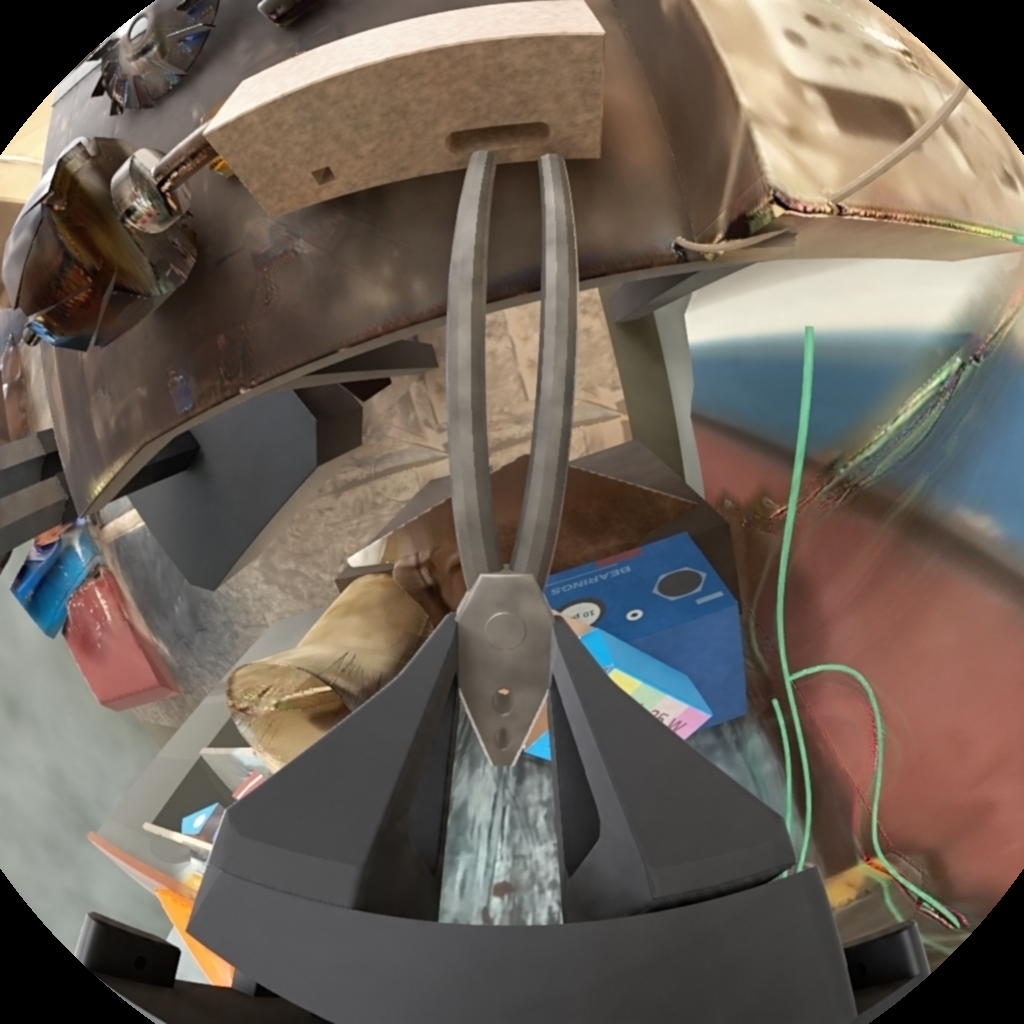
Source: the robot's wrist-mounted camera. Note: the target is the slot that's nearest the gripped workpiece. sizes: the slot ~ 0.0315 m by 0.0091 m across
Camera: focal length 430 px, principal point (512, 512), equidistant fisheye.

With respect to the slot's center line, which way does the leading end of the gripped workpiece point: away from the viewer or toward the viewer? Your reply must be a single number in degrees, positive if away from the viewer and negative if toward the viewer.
-15
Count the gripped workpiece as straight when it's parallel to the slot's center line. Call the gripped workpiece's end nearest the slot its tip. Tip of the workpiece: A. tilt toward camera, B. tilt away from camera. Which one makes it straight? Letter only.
B
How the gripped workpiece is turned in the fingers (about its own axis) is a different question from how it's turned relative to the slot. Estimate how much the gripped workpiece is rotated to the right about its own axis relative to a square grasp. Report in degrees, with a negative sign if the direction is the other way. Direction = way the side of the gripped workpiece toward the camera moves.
1
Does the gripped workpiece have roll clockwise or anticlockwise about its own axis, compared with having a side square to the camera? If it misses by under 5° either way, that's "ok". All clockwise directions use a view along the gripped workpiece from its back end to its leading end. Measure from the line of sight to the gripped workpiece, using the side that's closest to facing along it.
ok
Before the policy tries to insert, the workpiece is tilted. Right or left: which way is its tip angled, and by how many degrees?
Right, 4 degrees
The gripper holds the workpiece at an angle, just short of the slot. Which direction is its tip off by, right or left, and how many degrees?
Right, 4 degrees
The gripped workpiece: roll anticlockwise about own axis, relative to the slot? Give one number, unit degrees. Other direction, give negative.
-8
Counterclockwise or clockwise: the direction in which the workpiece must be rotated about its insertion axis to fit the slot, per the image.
counterclockwise
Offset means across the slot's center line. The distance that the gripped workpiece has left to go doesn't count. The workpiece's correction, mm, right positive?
-4.9 mm
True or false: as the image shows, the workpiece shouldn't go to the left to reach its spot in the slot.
False
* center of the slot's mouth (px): (498, 137)
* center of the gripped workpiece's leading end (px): (517, 157)
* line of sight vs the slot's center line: 33°
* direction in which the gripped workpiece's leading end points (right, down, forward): [0.03, -0.99, -0.13]
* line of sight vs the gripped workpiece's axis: 50°
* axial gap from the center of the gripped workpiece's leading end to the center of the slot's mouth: 11.4 mm
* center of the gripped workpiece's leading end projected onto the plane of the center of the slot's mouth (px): (516, 137)
